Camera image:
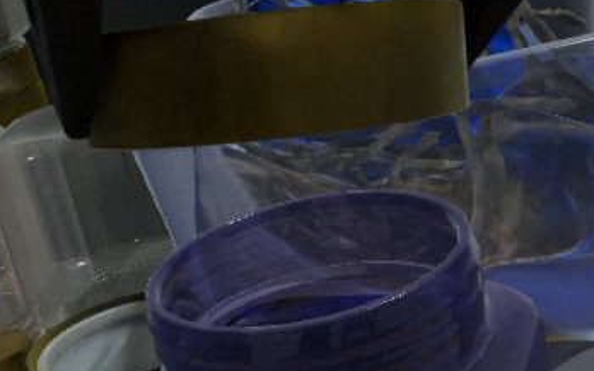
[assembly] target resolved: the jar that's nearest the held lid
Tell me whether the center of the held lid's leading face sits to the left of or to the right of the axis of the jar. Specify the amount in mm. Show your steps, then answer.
Leading end at (275, 125), jar at (302, 251)
Gap along the axis ≈ 20.8 mm
Pushed straight on, it lands at (304, 249)
Its miss has a component of 1.9 px to the right
Scale that way ≈ 6.33 px/mm
Offset = 1.9 / 6.33 = 0.3 mm
So: right, 0.3 mm
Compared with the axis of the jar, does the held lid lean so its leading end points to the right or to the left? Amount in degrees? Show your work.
Leading end at (275, 125)
10 mm back along its center line: (268, 59)
If it were straight, that would be at (260, 61)
The difference has a component of 9.0 px to the right
At about 6.73 px/mm, that's 9.0 / 6.73 = 1.3 mm
Its upper end leans asin(1.3 / 10) = 7° that way, so its leading end points to the left
So: left, 7°
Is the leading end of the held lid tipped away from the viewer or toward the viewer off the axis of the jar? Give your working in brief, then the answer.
If it were straight, the held lid would be seen about 76° from end-on
It's seen about 87° from end-on
Its upper end leans 87 - 76 = 11° away from the viewer, so its leading end points toward the viewer
So: toward
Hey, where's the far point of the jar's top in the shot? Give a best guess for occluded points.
(290, 199)
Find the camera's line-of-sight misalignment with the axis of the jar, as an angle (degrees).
68°
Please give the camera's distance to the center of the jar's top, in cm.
15.0 cm
